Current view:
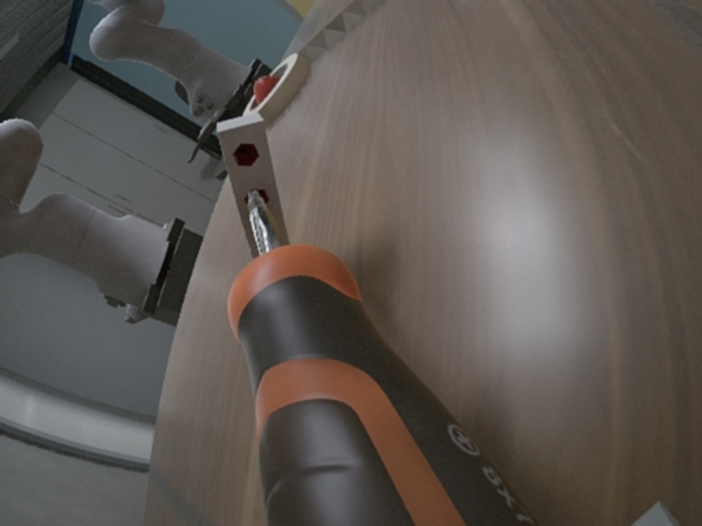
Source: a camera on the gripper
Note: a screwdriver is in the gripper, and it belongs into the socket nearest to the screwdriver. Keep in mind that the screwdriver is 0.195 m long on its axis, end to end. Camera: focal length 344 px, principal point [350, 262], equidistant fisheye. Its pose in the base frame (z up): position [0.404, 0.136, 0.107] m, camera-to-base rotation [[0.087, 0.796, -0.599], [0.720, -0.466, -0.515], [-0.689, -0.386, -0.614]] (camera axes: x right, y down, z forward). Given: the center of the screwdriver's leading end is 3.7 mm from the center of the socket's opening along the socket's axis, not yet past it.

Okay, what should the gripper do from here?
Shift the screwdriver 5.4 mm to the far side. Then guide it straight in.
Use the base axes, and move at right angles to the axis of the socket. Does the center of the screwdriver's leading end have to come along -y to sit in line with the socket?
Yes
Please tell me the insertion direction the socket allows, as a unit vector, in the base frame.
[-0.92, -0.39, 0.00]
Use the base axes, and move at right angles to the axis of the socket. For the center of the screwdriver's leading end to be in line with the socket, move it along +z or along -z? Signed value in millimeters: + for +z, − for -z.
-4.7
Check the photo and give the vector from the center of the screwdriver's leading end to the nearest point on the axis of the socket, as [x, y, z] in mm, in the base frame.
[1.1, -2.5, -4.7]
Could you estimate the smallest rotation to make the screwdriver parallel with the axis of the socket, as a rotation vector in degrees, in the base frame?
[0, 1, -1]
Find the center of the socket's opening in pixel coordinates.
[256, 199]
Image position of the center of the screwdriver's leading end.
[252, 193]
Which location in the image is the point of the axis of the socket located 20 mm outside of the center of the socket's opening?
[263, 219]
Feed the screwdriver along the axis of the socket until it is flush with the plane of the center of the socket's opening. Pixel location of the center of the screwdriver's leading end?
[251, 189]
